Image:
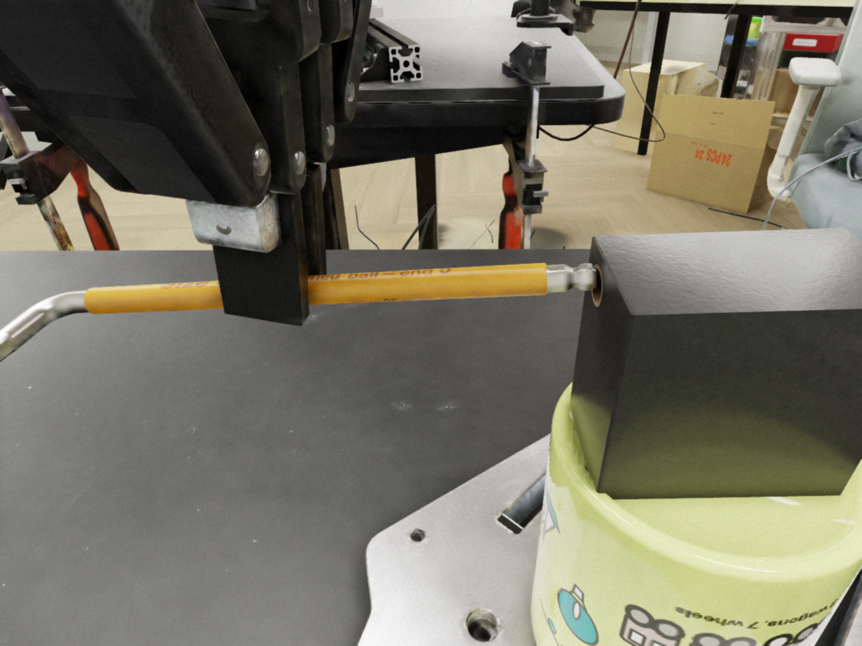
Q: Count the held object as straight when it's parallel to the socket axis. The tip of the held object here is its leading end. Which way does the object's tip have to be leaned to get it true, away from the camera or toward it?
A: Away
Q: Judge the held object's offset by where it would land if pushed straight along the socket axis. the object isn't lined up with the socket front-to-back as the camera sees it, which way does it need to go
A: back, away from the camera
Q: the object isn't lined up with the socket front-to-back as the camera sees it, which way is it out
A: forward, toward the camera
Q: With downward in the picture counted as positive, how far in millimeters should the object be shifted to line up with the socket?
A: +2.2 mm
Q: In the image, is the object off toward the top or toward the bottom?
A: Top
